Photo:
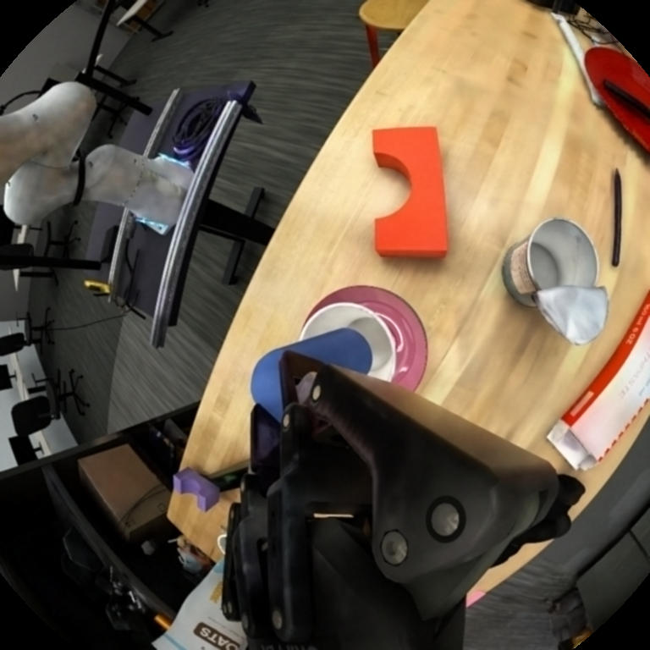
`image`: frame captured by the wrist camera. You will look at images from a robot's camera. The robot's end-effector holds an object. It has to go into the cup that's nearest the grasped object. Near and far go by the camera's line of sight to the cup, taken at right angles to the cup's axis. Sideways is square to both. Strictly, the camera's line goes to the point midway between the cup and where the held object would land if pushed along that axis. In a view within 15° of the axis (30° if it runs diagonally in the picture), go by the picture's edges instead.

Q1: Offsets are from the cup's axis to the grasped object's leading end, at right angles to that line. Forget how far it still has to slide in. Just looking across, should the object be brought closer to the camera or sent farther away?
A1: farther away
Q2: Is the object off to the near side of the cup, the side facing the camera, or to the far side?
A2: near
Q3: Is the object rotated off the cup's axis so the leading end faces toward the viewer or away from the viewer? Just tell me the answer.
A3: toward
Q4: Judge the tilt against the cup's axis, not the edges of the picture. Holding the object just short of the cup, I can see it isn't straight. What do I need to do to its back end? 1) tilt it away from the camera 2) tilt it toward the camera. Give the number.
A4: 2
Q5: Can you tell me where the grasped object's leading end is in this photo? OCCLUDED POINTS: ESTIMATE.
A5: [345, 356]
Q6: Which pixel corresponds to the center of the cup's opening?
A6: [344, 357]
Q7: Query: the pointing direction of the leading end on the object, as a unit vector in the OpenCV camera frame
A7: [0.45, -0.11, 0.88]
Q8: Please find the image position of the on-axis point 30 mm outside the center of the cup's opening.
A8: [331, 364]
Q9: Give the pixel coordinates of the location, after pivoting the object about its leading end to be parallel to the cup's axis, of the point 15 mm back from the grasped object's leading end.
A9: [339, 359]
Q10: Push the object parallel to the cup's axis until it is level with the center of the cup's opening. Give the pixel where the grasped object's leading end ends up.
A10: [350, 353]
